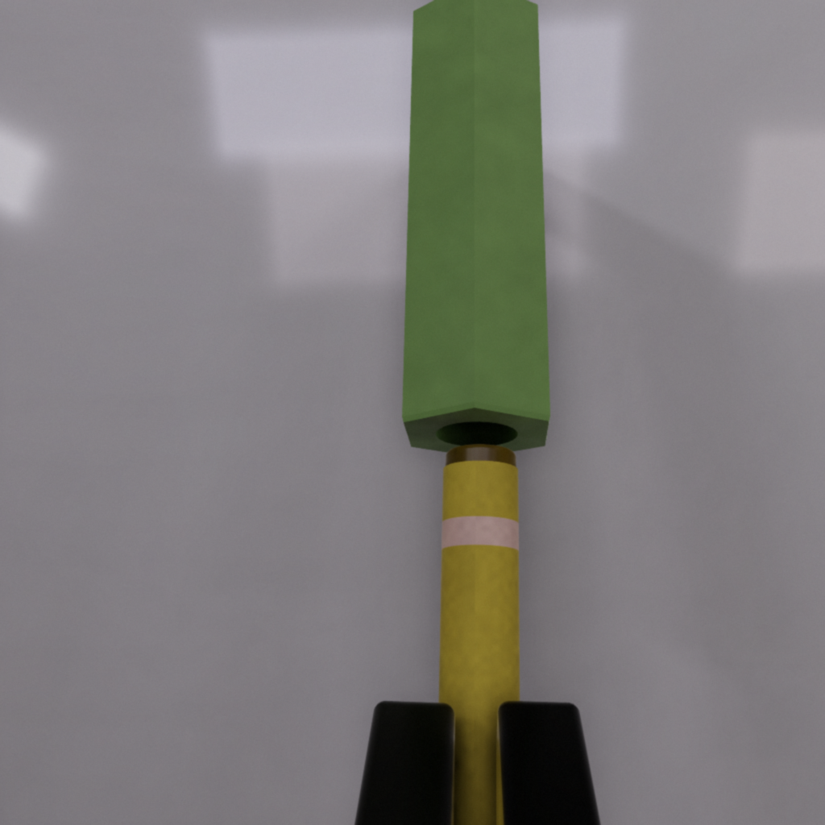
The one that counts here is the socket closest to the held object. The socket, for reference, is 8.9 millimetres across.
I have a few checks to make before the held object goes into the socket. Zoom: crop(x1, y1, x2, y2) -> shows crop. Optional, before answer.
crop(300, 330, 740, 770)
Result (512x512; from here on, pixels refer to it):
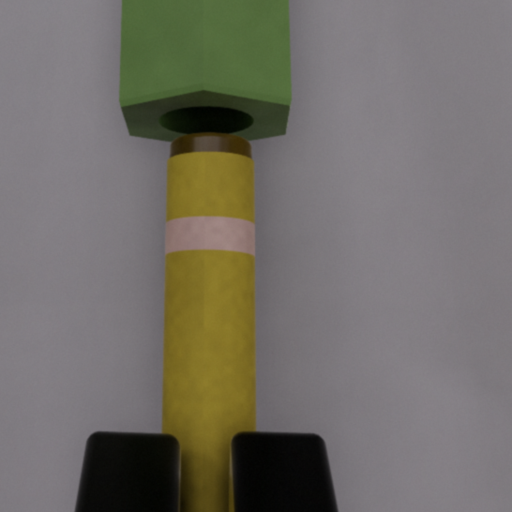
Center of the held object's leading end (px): (210, 141)
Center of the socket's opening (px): (205, 121)
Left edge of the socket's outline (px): (158, 121)
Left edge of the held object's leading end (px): (169, 141)
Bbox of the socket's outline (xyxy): [158, 106, 253, 135]
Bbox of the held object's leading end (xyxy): [169, 130, 251, 152]
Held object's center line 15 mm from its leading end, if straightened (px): (211, 308)
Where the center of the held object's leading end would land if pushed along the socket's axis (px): (210, 114)

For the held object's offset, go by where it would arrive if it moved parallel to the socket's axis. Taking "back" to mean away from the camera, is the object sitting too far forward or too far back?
too far forward

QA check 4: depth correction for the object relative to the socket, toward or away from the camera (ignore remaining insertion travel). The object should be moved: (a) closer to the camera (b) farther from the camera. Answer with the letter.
b

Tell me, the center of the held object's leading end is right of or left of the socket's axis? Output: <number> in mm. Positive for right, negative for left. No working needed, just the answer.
0.4
